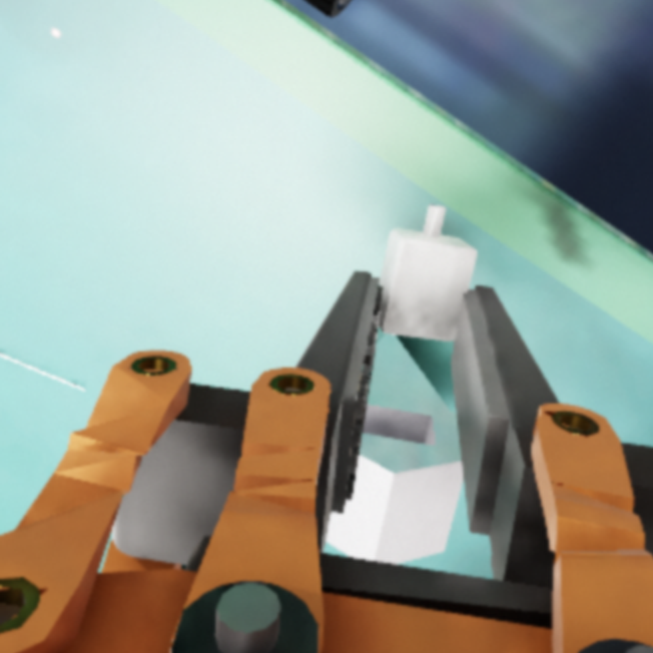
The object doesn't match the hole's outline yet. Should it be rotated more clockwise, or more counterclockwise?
It should be rotated more clockwise.

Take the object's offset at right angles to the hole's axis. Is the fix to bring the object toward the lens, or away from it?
Away from the lens, 3 mm.

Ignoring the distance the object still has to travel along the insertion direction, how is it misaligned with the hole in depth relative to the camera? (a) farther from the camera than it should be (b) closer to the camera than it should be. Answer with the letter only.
b

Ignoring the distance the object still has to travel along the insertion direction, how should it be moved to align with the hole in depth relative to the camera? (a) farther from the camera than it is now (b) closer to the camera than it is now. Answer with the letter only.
a

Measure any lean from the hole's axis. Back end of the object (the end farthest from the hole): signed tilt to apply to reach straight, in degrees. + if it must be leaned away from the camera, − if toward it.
-5°

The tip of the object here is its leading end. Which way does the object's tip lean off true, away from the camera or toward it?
Toward

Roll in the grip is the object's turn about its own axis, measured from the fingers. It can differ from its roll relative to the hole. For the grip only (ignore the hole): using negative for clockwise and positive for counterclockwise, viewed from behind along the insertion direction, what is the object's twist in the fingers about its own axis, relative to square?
16°

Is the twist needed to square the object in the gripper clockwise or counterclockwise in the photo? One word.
clockwise
